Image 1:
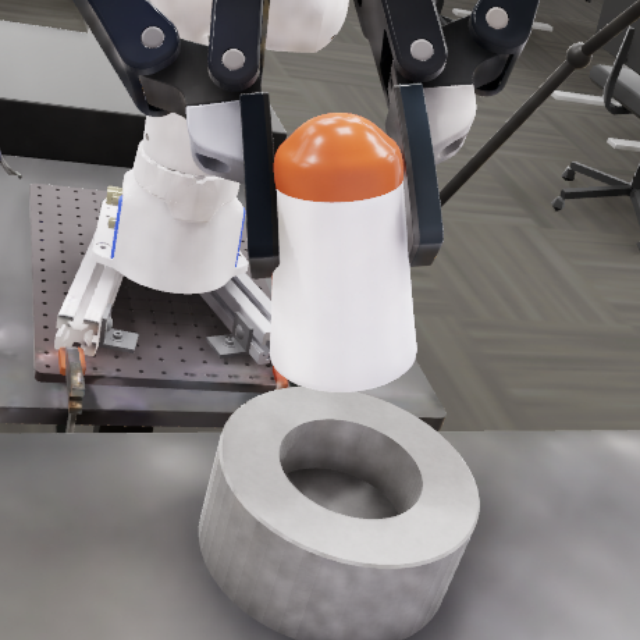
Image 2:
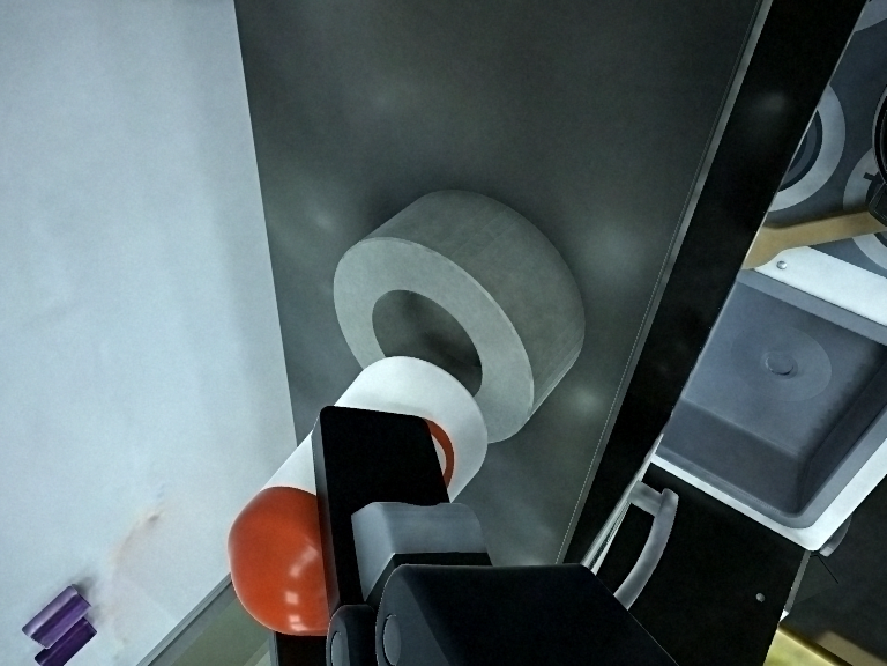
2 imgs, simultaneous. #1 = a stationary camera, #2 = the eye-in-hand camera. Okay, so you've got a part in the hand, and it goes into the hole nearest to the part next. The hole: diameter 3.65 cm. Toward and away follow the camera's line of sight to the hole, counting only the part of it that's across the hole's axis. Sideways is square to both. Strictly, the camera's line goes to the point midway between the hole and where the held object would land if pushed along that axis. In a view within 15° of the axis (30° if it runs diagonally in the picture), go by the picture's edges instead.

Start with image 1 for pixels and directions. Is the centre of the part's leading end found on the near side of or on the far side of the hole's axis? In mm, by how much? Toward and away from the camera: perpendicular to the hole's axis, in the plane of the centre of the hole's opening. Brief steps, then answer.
Image 1: leading end at (343,357), hole at (351,466)
Image 2: leading end at (420,420), hole at (425,348)
Let g be the gap along the axis, d the offset away from image 1's camera, and s the offset to the right in image 1
s ≈ -10.2 mm
In image 1 it looks 24.4 mm out along the axis: 0.79 g + 0.61 d + 0.02 s = 24.4
In image 2 it looks 11.6 mm across the axis (down is positive): 1.0 d - 0.02 s = 11.6
Solving: g = 22.3 mm, d = 11.4 mm
Answer: Far side, 11.4 mm
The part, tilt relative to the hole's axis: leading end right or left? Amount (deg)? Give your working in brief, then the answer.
Leading end at (343,357)
50 mm back along its center line: (337,161)
If it were straight, that would be at (400,173)
The difference has a component of 64.1 px left
At about 4.53 px/mm, that's 64.1 / 4.53 = 14.2 mm
Its back end leans asin(14.2 / 50) = 16° that way, so its leading end points right
Answer: Right, 16°
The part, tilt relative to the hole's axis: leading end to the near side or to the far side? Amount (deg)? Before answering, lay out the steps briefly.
If it were straight, the part would be seen about 58° from end-on
It's seen about 60° from end-on
Its back end leans 60 - 58 = 2° to the far side, so its leading end points to the near side
Answer: Near side, 2°
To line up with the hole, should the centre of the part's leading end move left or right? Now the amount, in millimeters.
Right, 10.2 mm
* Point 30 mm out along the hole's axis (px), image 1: (384,368)
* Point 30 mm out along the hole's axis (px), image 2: (351,418)
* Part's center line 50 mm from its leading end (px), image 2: (297,566)
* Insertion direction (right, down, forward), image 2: [0.58, -0.55, 0.60]
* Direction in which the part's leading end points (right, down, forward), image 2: [0.42, -0.43, 0.80]
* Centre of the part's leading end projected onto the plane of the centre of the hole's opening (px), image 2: (472,366)
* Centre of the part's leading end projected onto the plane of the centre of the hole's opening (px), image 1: (321,427)
